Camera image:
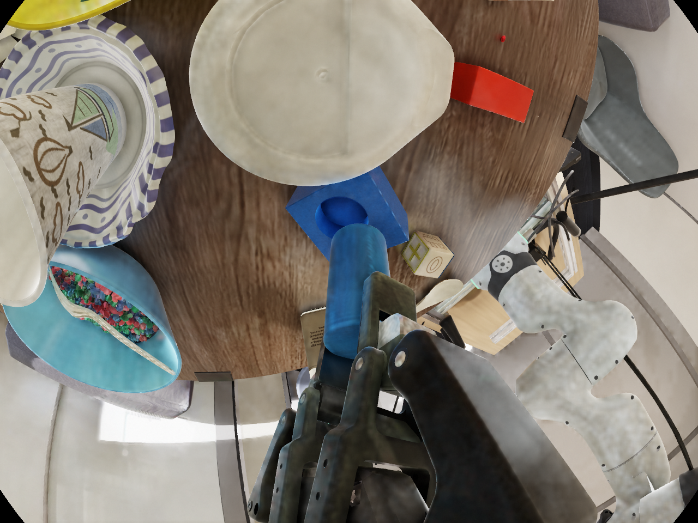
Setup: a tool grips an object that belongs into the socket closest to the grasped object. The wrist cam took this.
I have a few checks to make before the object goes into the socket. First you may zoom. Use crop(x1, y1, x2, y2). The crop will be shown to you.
crop(250, 190, 450, 390)
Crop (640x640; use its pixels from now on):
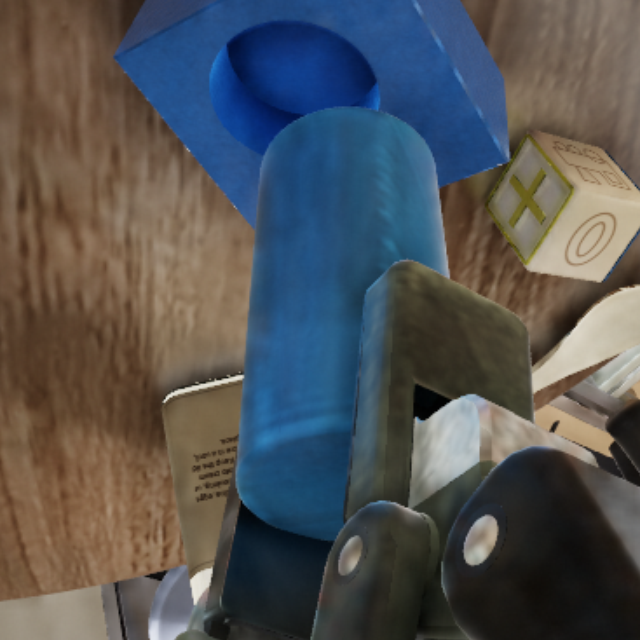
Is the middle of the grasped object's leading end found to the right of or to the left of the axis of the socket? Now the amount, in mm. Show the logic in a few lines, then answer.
Leading end at [348, 174], socket at [293, 95]
Gap along the axis ≈ 23.0 mm
Pushed straight in, it lands at [359, 98]
Its miss has a component of 65.7 px to the right
Scale that way ≈ 5.32 px/mm
Offset = 65.7 / 5.32 = 12.3 mm
So: Right, 12.3 mm
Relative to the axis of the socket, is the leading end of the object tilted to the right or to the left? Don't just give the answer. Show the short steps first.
Leading end at [348, 174]
30 mm back along its center line: [350, 310]
If it were straight, that would be at [327, 305]
The difference has a component of 23.3 px to the right
At about 6.92 px/mm, that's 23.3 / 6.92 = 3.4 mm
Its back end leans asin(3.4 / 30) = 7° that way, so its leading end points to the left
So: Left
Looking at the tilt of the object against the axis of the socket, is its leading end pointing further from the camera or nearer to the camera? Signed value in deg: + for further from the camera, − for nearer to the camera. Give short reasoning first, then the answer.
Leading end at [348, 174]
30 mm back along its center line: [350, 310]
If it were straight, that would be at [327, 305]
The difference has a component of 1.5 px further from the camera
At about 4.7 px/mm, that's 1.5 / 4.7 = 0.3 mm
Its back end leans asin(0.3 / 30) = 1° that way, so its leading end points nearer to the camera
So: -1
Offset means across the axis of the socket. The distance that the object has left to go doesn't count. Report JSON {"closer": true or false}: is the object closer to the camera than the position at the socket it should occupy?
{"closer": true}
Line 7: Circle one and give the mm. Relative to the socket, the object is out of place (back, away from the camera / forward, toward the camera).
Forward, toward the camera, 2.4 mm
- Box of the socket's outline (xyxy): [209, 20, 379, 162]
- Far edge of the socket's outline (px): [281, 161]
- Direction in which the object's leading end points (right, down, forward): [0.01, -0.69, 0.72]
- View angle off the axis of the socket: 35°
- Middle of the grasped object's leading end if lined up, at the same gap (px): [274, 170]
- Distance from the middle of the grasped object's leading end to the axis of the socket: 12.6 mm
